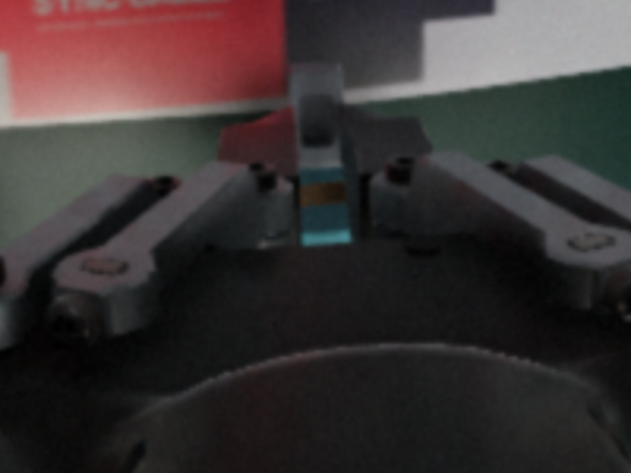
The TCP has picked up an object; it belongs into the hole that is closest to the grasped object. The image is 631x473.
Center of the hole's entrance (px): [318, 194]
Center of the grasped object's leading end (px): [317, 162]
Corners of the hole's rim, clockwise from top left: [285, 188], [342, 182], [352, 200], [292, 206]
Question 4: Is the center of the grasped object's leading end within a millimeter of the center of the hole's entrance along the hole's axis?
No
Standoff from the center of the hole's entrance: 8 mm
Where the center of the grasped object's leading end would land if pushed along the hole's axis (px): [317, 198]
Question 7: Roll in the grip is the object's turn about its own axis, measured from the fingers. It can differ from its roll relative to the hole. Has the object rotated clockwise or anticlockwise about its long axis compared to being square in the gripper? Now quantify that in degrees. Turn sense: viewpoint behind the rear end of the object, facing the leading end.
Unclear from this view: probably between 22.0° clockwise and 6.0° anticlockwise. I'd look again from closer, or from another side.
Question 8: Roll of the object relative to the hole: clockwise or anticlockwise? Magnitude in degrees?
Can't tell exactly from this view: probably between 17.0° clockwise and 11.0° anticlockwise. A closer look or another angle would help.
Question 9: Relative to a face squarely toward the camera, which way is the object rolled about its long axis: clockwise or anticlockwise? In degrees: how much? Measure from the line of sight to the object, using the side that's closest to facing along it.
Hard to tell from this view: probably between 22.0° clockwise and 6.0° anticlockwise. I'd look again from closer, or from another side.
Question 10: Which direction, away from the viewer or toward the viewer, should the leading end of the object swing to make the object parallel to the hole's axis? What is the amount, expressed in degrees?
Away, 4.4°
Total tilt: 4.4°
